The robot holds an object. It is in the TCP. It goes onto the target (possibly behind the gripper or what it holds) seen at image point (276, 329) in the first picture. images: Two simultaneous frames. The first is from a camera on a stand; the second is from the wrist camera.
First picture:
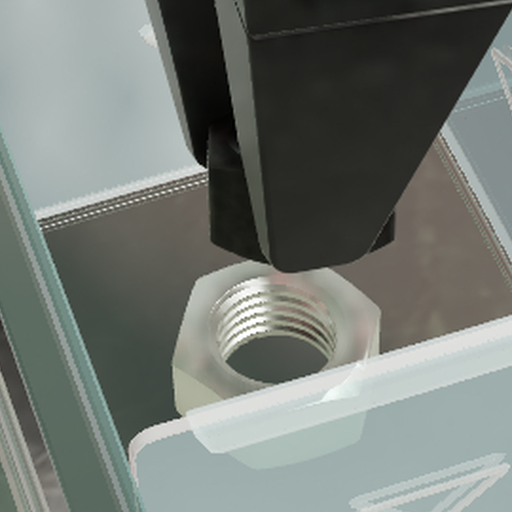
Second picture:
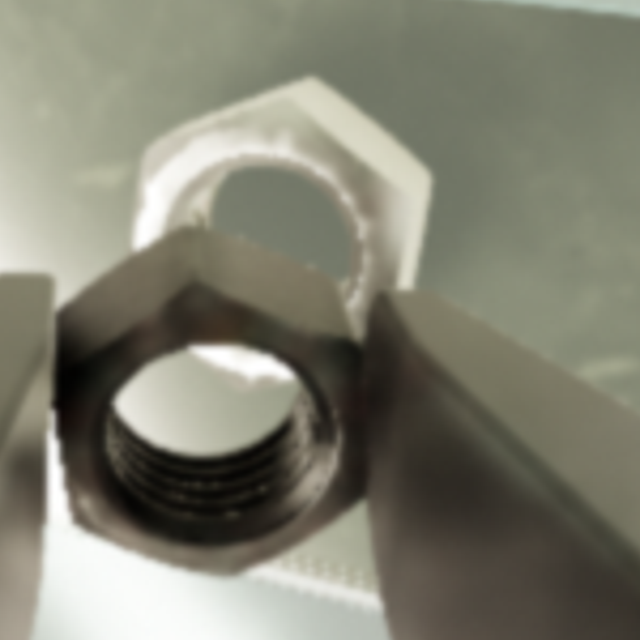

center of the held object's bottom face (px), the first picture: (302, 224)
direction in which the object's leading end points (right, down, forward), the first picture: [0.03, 0.87, 0.49]
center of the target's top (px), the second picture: (259, 253)
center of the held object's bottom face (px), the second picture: (201, 362)
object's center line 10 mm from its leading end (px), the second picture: (211, 434)
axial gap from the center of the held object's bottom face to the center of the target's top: 17.7 mm
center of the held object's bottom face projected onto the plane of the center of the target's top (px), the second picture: (261, 294)
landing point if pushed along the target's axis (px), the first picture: (302, 318)

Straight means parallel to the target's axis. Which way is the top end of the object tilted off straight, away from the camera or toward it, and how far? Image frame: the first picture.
Away from the camera, 22 degrees

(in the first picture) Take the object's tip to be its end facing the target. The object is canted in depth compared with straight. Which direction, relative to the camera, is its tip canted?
Toward the camera

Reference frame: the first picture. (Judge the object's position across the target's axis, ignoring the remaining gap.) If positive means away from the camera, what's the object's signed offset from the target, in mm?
+1.7 mm

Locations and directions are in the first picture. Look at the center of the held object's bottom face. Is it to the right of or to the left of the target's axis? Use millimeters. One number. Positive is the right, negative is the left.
+3.1

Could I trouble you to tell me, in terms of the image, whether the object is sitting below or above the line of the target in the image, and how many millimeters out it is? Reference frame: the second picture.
Below, 3.5 mm

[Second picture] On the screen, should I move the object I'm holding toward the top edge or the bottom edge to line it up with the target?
top

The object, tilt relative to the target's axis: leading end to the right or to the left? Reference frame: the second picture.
left

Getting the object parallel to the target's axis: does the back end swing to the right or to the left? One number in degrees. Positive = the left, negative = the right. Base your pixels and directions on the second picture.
+20
